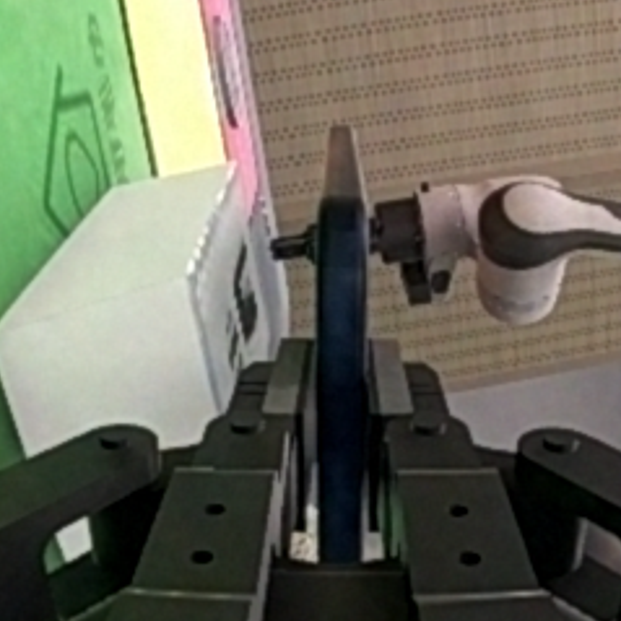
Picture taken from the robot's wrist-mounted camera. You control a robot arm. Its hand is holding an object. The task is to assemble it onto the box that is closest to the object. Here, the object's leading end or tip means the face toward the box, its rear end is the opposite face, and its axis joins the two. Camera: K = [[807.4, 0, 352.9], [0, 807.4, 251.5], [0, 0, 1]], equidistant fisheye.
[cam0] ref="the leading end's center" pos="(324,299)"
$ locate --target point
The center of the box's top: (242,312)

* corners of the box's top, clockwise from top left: (237,158), (270,334), (255,551), (188,269)
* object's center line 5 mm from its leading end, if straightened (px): (342,296)
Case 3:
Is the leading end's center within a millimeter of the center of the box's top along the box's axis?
no
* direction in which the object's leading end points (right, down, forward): [-1.00, -0.01, -0.02]
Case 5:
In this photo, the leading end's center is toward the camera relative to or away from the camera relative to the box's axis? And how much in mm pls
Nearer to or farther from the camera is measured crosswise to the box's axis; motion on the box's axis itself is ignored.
Can't tell exactly from this view: probably between 4.0 mm toward and 20.0 mm away. I'd look again from closer, or from another side.
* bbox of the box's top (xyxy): [188, 158, 270, 551]
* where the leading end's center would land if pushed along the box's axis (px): (244,312)
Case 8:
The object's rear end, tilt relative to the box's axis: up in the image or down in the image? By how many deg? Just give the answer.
9.6° down
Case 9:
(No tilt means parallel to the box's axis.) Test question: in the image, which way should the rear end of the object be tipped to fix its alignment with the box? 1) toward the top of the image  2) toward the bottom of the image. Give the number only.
1
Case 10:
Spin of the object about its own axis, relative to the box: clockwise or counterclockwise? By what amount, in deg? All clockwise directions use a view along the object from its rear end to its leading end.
2.0° clockwise
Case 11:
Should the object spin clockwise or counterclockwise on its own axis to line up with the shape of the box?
counterclockwise
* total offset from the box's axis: 5.4 mm
